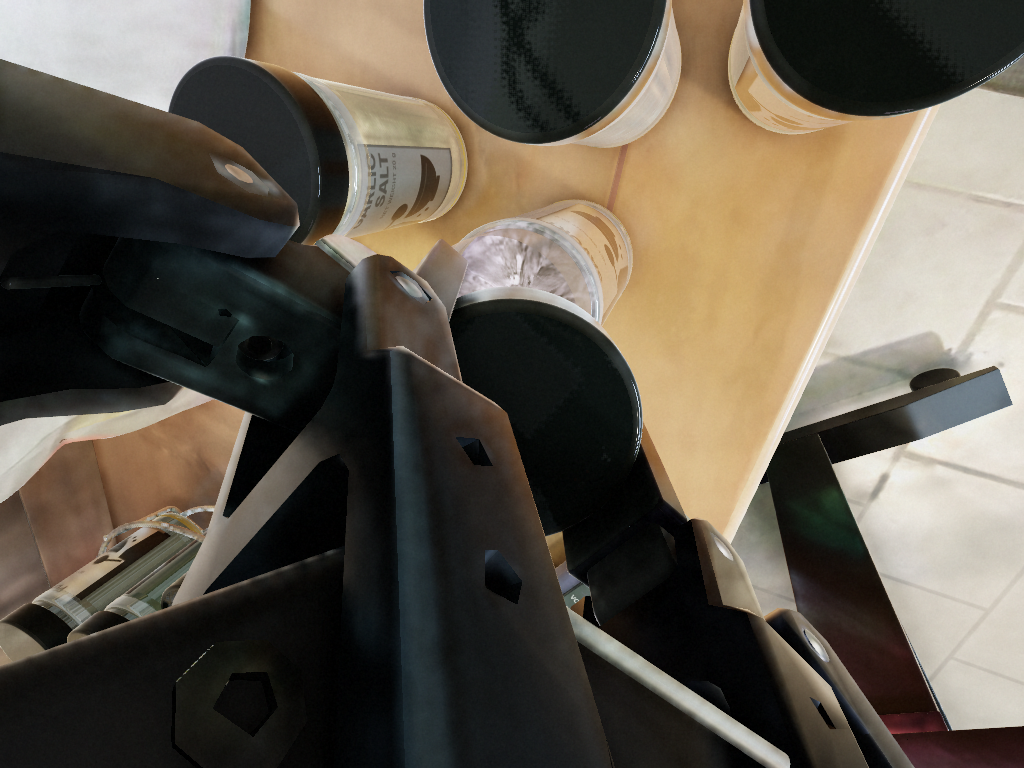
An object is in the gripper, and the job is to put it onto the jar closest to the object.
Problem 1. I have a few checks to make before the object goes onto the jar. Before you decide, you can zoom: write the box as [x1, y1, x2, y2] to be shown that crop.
[320, 110, 770, 560]
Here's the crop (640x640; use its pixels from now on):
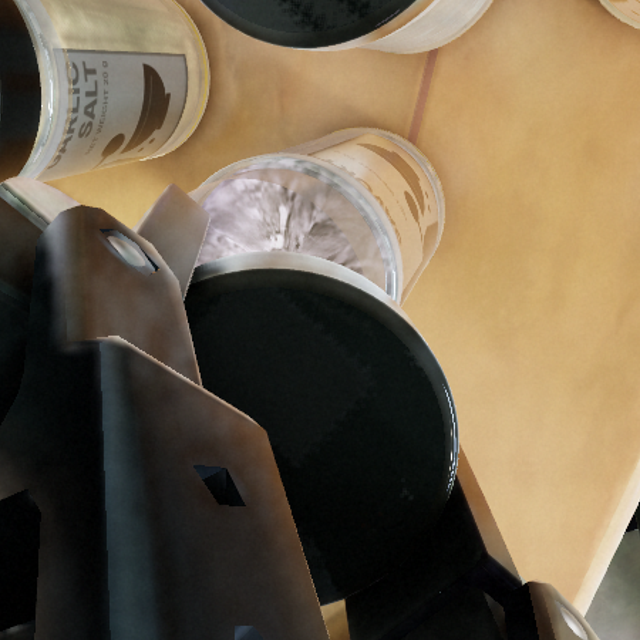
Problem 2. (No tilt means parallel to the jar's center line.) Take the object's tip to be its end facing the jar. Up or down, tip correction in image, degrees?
Up 3°
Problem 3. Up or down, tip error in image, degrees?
Down 3°
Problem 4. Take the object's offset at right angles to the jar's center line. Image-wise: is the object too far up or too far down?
Too far down
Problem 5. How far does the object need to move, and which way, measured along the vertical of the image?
7.7 mm toward the top
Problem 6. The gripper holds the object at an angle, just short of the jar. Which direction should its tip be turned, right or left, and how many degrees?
Right, 19 degrees
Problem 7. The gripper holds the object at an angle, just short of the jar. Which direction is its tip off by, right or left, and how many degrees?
Left, 19 degrees
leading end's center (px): [270, 419]
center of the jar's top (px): [275, 283]
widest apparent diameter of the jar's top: 245 px
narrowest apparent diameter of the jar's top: 223 px
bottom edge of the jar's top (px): [274, 395]
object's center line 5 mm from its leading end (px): [270, 434]
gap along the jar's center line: 37.7 mm
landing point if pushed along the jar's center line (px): [338, 331]
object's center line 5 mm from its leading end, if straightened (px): [257, 436]
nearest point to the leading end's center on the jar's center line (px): [185, 355]
